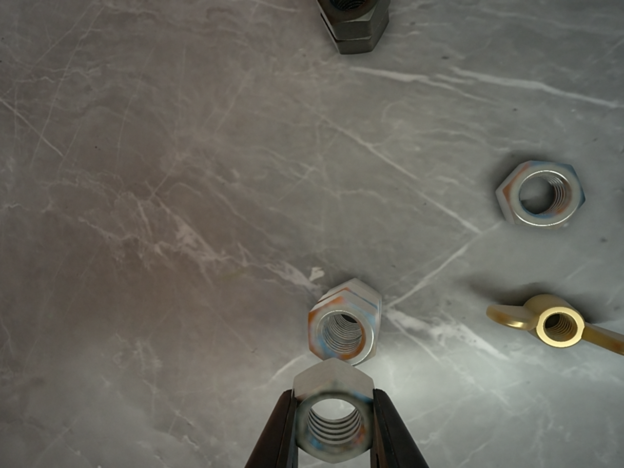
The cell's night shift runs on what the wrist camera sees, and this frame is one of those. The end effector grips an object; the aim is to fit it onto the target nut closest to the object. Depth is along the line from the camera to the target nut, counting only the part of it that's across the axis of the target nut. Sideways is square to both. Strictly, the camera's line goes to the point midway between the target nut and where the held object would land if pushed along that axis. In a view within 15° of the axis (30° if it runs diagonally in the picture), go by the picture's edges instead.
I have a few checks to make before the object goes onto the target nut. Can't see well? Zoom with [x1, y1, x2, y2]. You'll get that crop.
[190, 218, 440, 468]
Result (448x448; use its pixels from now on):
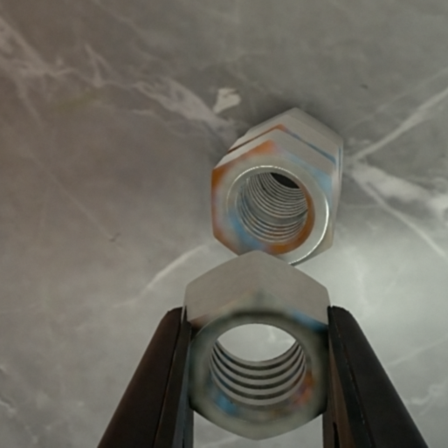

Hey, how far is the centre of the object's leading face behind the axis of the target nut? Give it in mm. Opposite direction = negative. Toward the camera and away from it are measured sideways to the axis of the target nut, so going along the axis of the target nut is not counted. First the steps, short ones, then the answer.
Leading end at [255, 317], target nut at [268, 211]
Gap along the axis ≈ 15.3 mm
Pushed straight on, it lands at [271, 274]
Its miss has a component of 55.5 px away from the viewer
Scale that way ≈ 4.88 px/mm
Offset = 55.5 / 4.88 = 11.4 mm
Final answer: 11.4

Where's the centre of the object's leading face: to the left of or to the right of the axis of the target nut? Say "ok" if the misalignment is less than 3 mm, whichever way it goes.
right

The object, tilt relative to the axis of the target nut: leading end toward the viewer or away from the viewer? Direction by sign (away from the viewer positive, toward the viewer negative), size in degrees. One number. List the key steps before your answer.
Leading end at [255, 317]
10 mm back along its center line: [257, 361]
If it were straight, that would be at [243, 353]
The difference has a component of 1.7 px away from the viewer
At about 5.97 px/mm, that's 1.7 / 5.97 = 0.3 mm
Its tail end leans asin(0.3 / 10) = 2° that way, so its leading end points toward the viewer
Final answer: -2

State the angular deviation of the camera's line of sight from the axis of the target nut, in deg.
24

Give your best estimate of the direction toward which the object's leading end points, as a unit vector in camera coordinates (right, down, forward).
[0.04, -0.19, 0.98]

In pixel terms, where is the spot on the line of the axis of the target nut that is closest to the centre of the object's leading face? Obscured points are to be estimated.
[252, 245]
